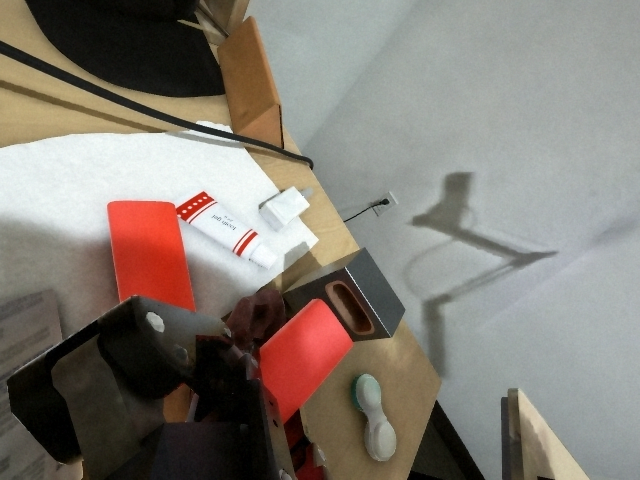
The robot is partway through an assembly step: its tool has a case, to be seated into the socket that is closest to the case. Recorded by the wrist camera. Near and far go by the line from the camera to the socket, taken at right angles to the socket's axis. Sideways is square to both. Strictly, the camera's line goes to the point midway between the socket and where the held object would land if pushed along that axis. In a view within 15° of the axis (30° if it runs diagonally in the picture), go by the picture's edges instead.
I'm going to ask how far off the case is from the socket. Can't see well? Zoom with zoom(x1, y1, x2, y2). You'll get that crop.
zoom(250, 260, 420, 430)
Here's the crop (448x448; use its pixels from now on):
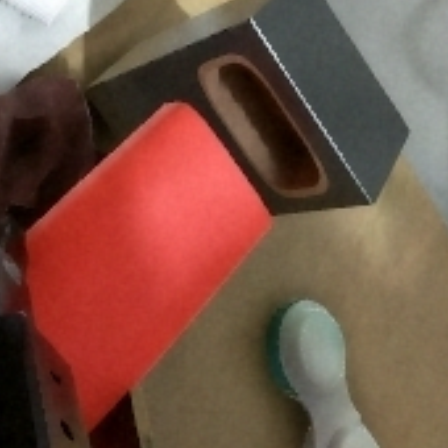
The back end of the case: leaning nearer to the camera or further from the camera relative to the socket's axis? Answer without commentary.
further
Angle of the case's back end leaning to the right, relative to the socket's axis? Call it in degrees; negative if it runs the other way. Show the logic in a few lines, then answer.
Leading end at (217,163)
50 mm back along its center line: (72,315)
If it were straight, that would be at (93,318)
The difference has a component of 20.5 px to the left
At about 4.73 px/mm, that's 20.5 / 4.73 = 4.3 mm
Its back end leans asin(4.3 / 50) = 5° that way, so its leading end points to the right
=> -5
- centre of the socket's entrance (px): (261,128)
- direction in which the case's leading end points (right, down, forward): [0.69, -0.52, 0.51]
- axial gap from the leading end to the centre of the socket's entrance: 19.9 mm
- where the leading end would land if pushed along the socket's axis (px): (253,118)
